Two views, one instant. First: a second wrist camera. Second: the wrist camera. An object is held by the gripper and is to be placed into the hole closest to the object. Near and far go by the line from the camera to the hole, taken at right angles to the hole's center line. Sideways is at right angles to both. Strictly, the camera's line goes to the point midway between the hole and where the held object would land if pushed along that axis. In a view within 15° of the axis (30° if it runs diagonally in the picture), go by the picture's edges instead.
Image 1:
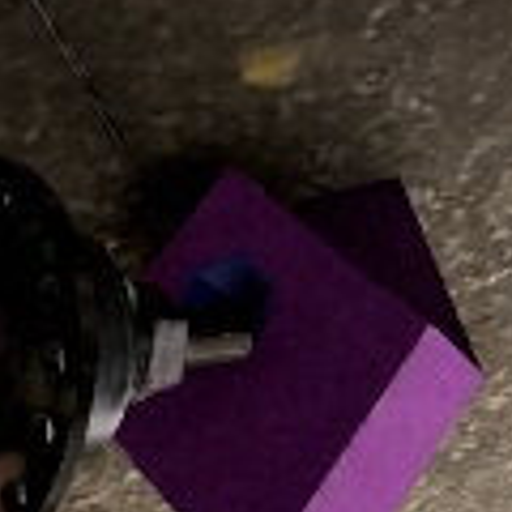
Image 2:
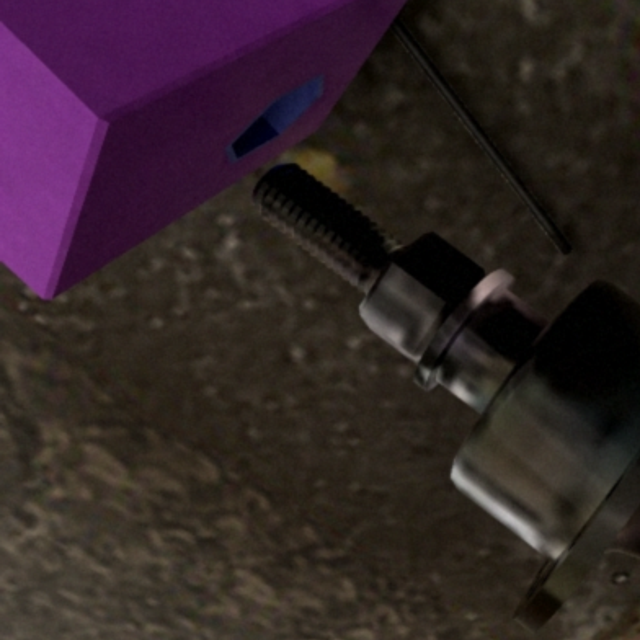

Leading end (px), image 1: (234, 334)
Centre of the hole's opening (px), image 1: (224, 305)
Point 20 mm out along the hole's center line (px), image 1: (165, 264)
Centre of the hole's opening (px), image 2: (277, 119)
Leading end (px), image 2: (271, 184)
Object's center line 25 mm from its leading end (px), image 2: (436, 307)
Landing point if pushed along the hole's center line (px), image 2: (230, 142)
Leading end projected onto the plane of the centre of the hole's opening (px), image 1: (253, 346)
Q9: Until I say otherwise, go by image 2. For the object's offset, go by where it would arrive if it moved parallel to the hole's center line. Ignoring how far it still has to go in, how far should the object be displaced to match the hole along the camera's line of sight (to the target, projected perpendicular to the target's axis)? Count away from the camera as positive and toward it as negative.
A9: +5.5 mm
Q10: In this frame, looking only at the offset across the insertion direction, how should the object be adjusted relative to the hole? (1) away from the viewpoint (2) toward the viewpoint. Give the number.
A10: 1
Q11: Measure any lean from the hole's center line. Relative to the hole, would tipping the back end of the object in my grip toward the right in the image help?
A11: No
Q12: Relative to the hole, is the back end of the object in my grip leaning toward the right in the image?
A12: Yes
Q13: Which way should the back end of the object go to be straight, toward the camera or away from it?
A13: Away from the camera, by 17°.
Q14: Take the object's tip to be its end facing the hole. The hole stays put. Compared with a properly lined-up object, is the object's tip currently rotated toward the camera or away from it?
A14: The tip is rotated 17° away from the camera.
